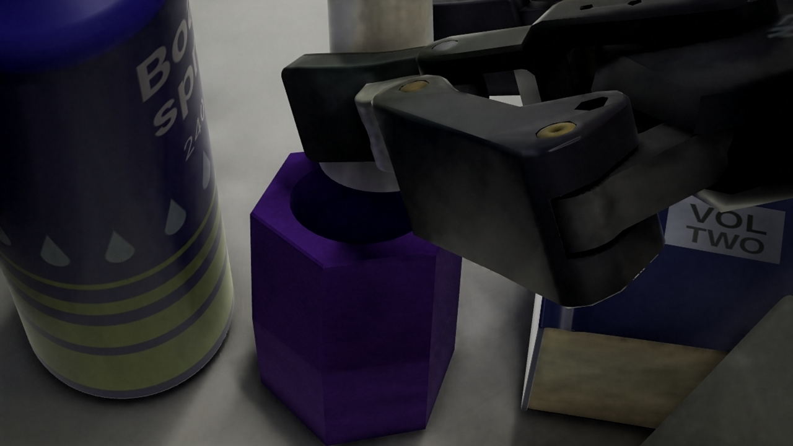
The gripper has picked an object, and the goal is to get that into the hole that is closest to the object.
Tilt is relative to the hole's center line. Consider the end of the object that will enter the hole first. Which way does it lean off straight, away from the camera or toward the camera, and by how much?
Toward the camera, 3°
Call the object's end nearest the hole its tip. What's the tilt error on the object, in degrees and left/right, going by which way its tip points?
4° right
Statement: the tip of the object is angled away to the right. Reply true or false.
true
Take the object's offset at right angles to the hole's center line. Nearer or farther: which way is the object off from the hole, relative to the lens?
Farther
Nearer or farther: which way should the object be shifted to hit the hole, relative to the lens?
Nearer
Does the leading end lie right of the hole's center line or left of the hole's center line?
right
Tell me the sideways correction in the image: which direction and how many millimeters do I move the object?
Left, 5 mm
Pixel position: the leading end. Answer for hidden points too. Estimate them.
(385, 157)
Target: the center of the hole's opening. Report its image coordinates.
(360, 200)
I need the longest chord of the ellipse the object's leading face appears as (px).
133 px
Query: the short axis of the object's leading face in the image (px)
71 px
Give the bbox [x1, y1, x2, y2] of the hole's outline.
[289, 160, 429, 243]
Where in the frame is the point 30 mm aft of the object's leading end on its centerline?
(380, 34)
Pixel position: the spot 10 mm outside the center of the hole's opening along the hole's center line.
(361, 162)
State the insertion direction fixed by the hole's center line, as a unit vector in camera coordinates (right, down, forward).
[-0.04, 0.80, 0.60]
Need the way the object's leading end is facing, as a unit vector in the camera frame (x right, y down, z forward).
[0.03, 0.82, 0.57]
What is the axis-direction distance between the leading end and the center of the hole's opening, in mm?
6 mm
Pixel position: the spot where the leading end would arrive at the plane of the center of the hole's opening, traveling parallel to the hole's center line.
(384, 180)
